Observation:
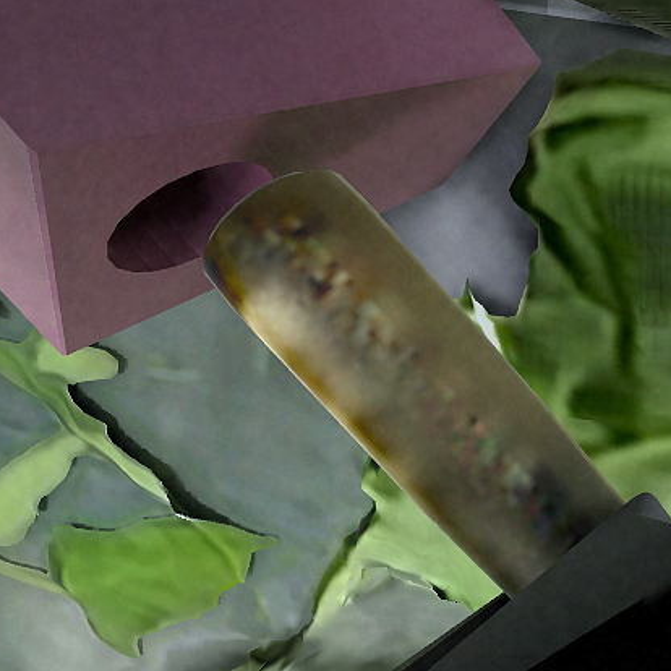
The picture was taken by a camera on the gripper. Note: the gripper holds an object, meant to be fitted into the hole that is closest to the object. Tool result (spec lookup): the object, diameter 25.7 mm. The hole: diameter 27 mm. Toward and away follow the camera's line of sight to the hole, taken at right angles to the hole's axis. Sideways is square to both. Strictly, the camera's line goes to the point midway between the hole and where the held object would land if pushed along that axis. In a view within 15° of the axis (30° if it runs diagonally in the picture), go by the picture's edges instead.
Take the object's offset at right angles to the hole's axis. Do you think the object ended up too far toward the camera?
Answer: Yes
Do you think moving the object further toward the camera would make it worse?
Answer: Yes
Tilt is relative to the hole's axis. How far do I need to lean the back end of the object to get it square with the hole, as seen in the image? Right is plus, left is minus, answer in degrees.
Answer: -2°
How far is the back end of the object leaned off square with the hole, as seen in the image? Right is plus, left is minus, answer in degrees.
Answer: 2°
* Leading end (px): [269, 216]
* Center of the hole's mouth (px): [199, 219]
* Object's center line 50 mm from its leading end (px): [480, 449]
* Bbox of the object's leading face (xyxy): [196, 162, 330, 265]
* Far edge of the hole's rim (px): [225, 243]
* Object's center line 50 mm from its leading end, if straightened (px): [474, 455]
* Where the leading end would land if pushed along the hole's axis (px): [232, 173]
